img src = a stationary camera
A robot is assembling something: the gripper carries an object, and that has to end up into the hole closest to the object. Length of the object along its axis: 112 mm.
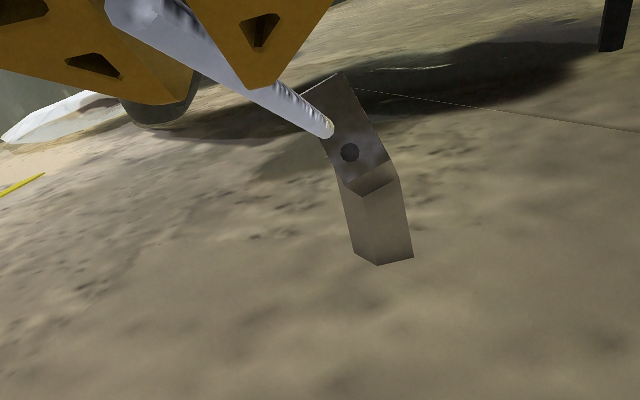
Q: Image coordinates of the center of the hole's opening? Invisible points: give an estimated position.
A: (349, 152)
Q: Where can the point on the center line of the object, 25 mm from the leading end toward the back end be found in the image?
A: (307, 117)
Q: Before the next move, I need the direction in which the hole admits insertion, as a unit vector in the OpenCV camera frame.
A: [0.19, 0.07, 0.98]
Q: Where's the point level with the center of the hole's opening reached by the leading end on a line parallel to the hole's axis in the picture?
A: (341, 146)
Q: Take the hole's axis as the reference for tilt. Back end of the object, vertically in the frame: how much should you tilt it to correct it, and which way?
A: 5°, up
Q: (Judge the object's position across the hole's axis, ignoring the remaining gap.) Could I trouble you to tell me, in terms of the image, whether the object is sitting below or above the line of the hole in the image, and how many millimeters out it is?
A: Above, 2.2 mm
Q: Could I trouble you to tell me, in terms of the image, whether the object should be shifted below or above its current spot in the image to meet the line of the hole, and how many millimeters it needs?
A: Below, 2.2 mm
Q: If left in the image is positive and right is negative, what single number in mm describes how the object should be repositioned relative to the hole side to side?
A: -3.1 mm
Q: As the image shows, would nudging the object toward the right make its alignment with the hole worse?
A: No
